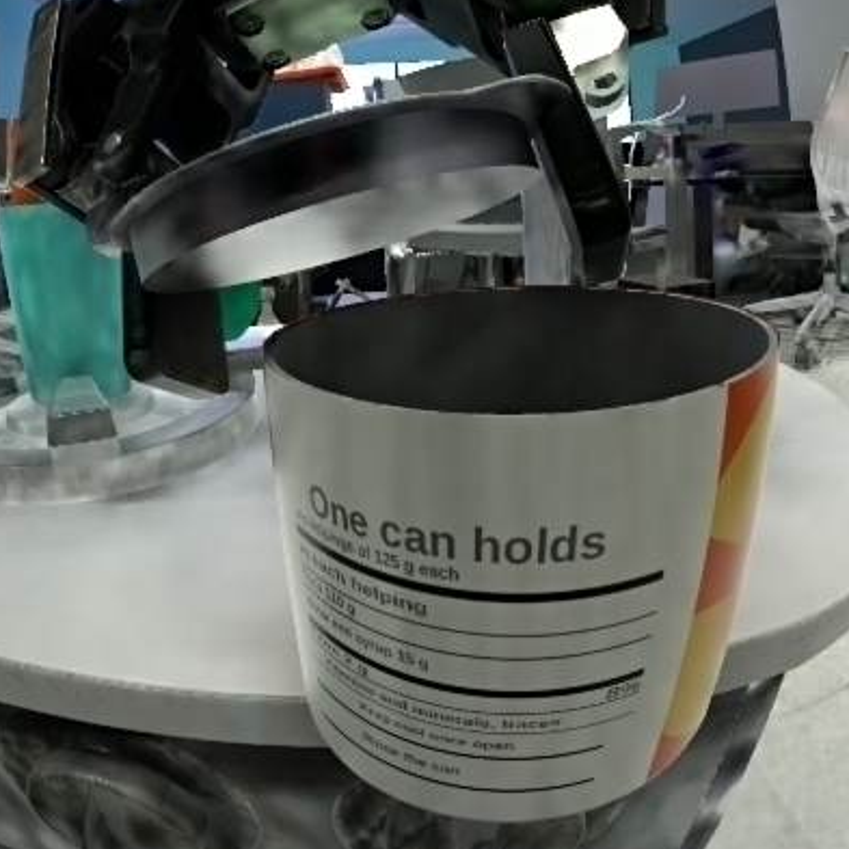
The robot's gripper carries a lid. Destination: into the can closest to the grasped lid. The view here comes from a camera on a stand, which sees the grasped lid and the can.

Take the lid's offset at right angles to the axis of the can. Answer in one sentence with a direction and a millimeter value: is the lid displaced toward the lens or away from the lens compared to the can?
It is displaced 15 mm away from the lens.
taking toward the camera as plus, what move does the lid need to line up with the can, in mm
+15 mm
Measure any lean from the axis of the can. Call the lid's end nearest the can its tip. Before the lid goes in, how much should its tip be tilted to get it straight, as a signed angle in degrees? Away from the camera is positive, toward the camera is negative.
+9°
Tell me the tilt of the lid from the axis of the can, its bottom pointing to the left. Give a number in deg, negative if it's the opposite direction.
-14
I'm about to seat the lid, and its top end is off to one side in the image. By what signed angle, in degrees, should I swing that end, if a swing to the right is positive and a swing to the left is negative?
14°
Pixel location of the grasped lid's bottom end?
(343, 237)
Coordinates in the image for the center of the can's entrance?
(520, 329)
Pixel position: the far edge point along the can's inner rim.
(492, 291)
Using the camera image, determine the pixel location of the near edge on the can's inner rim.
(580, 412)
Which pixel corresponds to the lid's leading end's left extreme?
(162, 293)
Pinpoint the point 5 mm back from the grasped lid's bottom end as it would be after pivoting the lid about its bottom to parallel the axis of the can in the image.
(341, 203)
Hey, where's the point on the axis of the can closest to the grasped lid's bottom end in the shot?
(517, 235)
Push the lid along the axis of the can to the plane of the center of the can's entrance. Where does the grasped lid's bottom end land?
(349, 315)
